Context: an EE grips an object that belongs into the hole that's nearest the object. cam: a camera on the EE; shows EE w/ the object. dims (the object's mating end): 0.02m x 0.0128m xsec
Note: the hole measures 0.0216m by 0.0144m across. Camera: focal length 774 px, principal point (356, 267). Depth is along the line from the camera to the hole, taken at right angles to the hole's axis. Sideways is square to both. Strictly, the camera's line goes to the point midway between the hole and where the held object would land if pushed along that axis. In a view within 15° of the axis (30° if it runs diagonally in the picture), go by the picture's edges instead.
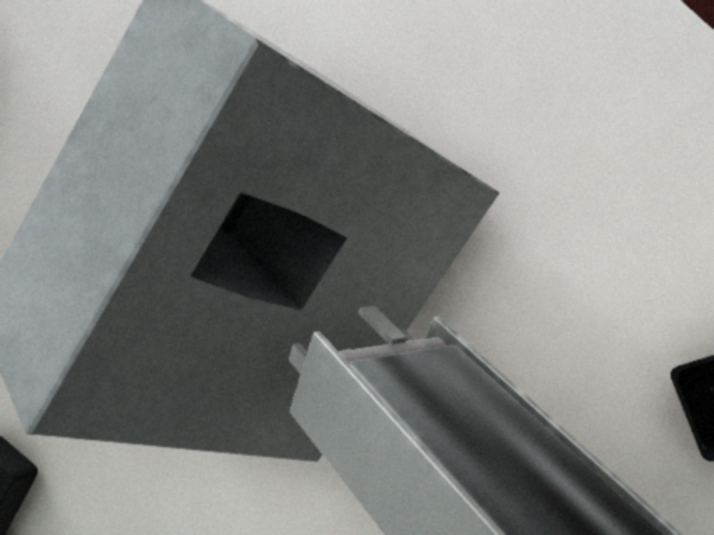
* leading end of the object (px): (349, 343)
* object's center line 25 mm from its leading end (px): (473, 475)
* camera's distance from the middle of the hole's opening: 11.1 cm
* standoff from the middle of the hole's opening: 1.81 cm
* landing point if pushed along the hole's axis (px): (281, 272)

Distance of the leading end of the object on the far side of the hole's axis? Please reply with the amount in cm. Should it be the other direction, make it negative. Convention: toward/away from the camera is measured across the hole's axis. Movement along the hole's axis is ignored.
0.34

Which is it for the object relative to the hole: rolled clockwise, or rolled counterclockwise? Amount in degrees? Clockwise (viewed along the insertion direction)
counterclockwise, 21°

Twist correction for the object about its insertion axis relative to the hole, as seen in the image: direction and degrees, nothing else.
clockwise 21°

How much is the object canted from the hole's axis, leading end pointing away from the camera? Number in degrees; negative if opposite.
0
